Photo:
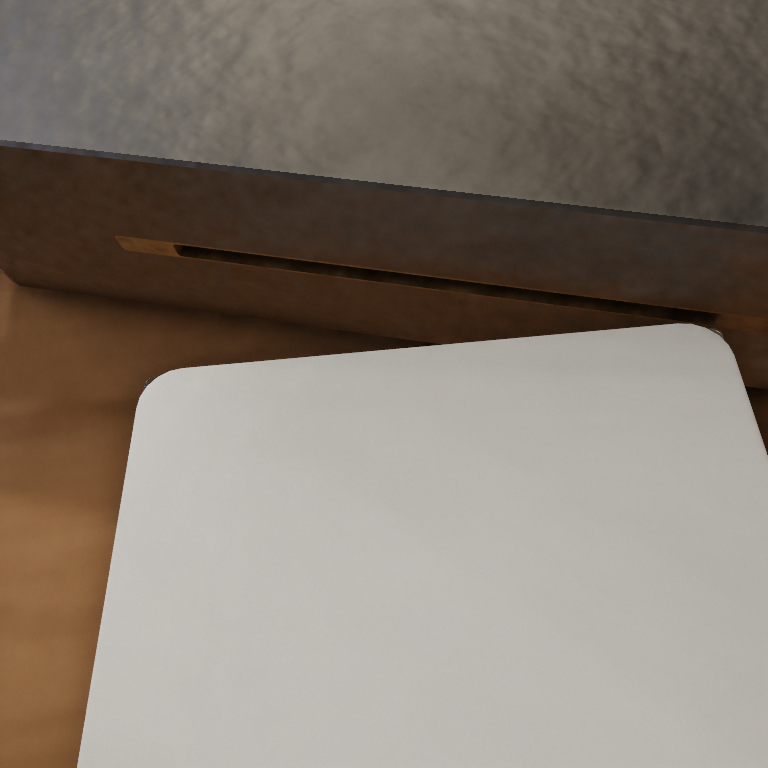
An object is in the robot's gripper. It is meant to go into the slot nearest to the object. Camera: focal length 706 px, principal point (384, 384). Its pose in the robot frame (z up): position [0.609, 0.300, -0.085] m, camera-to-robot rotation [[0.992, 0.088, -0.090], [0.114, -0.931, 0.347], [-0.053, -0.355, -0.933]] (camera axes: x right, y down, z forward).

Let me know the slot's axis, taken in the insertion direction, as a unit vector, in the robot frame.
[0.06, 1.00, 0.00]

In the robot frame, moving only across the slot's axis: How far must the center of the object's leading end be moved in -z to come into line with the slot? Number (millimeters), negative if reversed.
2.0

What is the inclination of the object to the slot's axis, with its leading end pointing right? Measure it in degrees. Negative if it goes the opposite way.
-11.5

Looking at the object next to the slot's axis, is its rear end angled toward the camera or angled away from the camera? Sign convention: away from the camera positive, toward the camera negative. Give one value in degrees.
-10.3

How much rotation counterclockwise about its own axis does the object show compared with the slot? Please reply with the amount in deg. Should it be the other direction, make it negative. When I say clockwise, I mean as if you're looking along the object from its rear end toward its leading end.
4.3

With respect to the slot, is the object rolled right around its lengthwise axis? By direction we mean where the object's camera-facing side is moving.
no

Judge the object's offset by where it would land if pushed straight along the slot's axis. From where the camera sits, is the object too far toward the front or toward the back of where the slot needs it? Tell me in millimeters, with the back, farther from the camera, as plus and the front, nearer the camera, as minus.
-2.0 mm

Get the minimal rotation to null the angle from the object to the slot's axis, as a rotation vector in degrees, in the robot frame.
[9, -1, -12]
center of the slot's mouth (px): (436, 283)
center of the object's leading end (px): (422, 350)
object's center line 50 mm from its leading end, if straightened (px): (356, 740)
